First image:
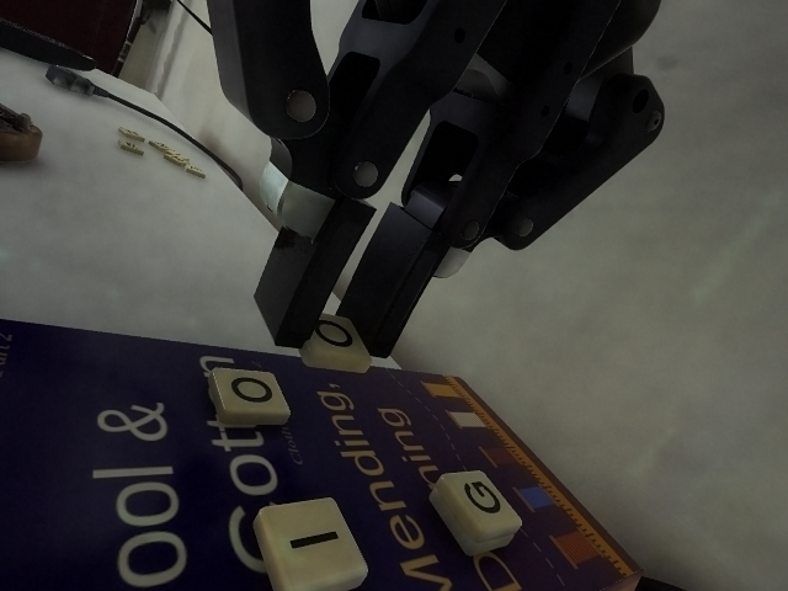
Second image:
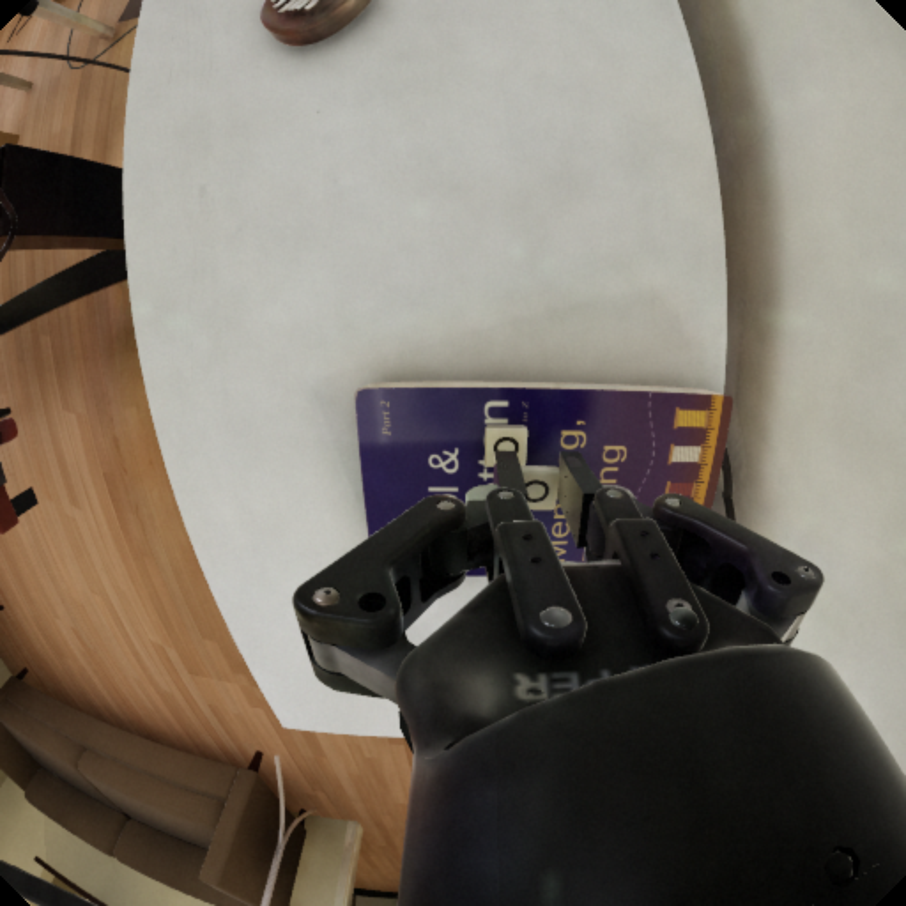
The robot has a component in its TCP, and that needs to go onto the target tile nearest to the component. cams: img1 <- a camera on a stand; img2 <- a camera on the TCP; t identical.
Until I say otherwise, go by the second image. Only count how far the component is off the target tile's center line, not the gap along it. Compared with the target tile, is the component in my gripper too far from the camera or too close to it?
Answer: It's too far from the camera.
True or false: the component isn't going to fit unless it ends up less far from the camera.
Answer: True
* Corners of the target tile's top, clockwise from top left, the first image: [211, 365], [273, 371], [293, 413], [225, 411]
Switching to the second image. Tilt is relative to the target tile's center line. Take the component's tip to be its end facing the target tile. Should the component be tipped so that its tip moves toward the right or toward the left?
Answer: Its tip should move toward the left.
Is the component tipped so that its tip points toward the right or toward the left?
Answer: Its tip points toward the right.
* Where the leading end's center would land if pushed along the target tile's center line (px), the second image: [526, 465]
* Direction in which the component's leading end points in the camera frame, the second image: [0.03, -0.46, 0.89]
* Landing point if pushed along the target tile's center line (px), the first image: [292, 411]
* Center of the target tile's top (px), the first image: [252, 389]
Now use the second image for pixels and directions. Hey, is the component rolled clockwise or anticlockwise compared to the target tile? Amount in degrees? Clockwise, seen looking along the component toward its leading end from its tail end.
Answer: Clockwise, 1°
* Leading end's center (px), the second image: [534, 485]
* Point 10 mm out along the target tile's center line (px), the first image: [265, 360]
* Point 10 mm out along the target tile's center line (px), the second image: [508, 455]
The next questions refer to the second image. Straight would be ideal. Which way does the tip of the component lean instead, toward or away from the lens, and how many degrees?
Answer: Toward the lens, 6°
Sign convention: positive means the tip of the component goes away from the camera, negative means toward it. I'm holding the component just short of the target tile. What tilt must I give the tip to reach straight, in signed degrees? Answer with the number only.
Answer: 6
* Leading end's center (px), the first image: [326, 345]
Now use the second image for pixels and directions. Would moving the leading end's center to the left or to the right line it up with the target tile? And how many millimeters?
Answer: Left, 6.4 mm
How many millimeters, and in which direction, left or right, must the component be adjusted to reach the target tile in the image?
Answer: 6.4 mm, left
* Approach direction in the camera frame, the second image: [0.02, -0.35, 0.94]
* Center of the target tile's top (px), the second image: [506, 447]
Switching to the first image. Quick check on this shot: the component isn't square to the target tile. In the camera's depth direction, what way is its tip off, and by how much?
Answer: Away from the camera, 6°
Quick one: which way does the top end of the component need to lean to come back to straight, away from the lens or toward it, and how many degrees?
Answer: Away from the lens, 6°
